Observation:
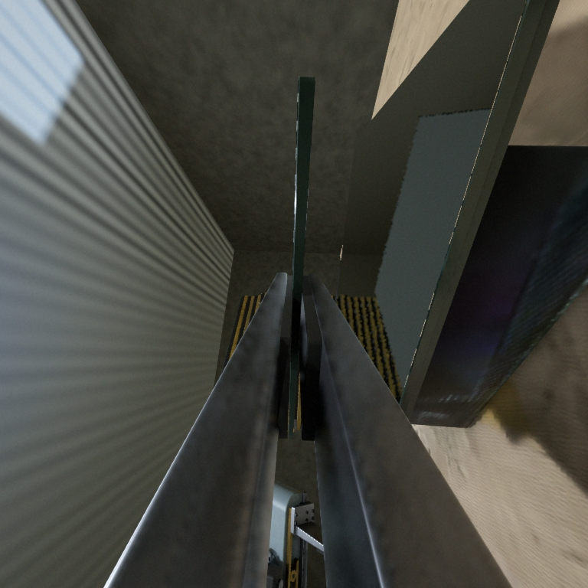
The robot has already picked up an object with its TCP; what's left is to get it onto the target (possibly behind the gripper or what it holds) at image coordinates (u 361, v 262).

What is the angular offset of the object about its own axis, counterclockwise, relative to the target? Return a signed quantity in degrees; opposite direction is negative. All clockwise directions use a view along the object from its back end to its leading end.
-13
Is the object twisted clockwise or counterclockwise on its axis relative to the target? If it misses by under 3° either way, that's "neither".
Clockwise
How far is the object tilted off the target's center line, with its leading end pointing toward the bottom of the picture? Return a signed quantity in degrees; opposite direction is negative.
0
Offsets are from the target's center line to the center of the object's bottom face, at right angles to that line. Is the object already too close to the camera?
No
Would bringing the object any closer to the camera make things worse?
No
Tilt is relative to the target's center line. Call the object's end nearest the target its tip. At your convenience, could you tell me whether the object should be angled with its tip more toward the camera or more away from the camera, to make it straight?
Toward
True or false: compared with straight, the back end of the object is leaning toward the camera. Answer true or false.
true
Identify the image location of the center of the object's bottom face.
(297, 261)
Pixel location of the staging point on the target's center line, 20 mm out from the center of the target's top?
(329, 261)
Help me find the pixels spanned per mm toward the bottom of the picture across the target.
1.6
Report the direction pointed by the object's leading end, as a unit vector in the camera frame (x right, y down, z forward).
[1.00, 0.03, 0.01]
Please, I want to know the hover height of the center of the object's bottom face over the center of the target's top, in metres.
0.041
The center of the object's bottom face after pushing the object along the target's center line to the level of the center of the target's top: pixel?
(357, 263)
